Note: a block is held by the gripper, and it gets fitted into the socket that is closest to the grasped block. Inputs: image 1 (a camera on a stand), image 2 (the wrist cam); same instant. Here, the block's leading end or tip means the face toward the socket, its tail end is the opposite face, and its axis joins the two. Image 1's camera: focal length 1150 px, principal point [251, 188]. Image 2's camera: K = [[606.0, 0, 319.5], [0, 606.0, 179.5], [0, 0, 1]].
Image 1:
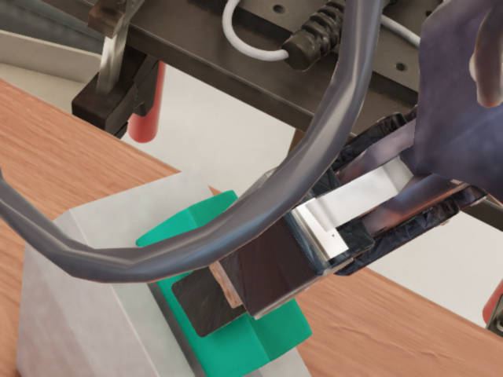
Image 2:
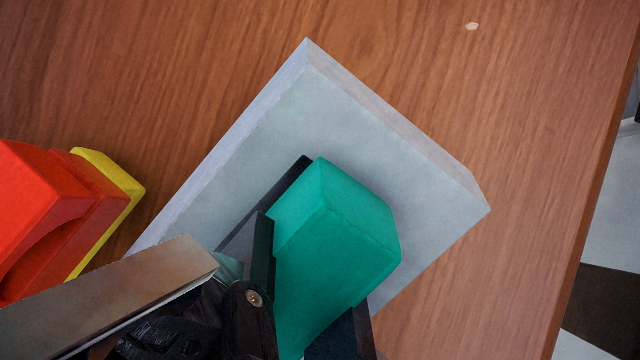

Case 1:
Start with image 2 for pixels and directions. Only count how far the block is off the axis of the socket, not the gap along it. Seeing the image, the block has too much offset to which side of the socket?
The right
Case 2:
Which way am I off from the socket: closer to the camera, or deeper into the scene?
Closer to the camera.
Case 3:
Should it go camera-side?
No.
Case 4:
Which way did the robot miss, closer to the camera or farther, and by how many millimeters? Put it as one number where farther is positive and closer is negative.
-3 mm
